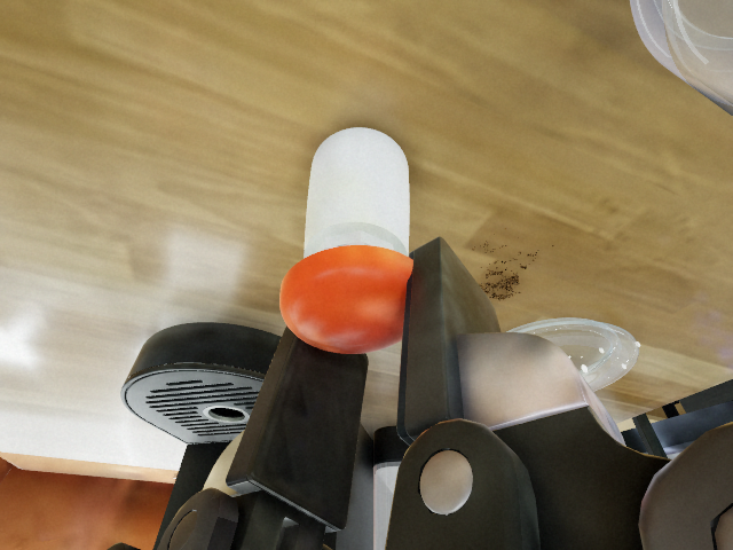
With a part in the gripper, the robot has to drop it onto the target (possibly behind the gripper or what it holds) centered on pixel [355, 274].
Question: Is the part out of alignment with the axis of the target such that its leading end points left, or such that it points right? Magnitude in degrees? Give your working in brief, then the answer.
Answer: Leading end at (354, 292)
10 mm back along its center line: (357, 337)
If it were straight, that would be at (352, 335)
The difference has a component of 4.7 px right
At about 5.43 px/mm, that's 4.7 / 5.43 = 0.9 mm
Its rear end leans asin(0.9 / 10) = 5° that way, so its leading end points left
=> 5° left
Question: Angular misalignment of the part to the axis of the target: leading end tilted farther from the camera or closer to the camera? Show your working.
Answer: If it were straight, the part would be seen about 51° from end-on
It's seen about 55° from end-on
Its rear end leans 55 - 51 = 4° farther from the camera, so its leading end points closer to the camera
=> Closer
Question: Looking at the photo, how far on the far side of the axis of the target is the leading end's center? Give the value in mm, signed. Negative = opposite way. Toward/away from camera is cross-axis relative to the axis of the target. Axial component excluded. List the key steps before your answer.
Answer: Leading end at (354, 292), target at (355, 274)
Gap along the axis ≈ 18.3 mm
Pushed straight on, it lands at (357, 232)
Its miss has a component of 41.4 px closer to the camera
Scale that way ≈ 2.83 px/mm
Offset = 41.4 / 2.83 = 14.6 mm
=> -14.6
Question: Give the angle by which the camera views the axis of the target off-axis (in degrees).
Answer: 48
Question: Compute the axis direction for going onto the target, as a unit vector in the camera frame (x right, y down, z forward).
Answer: [0.01, -0.74, 0.67]
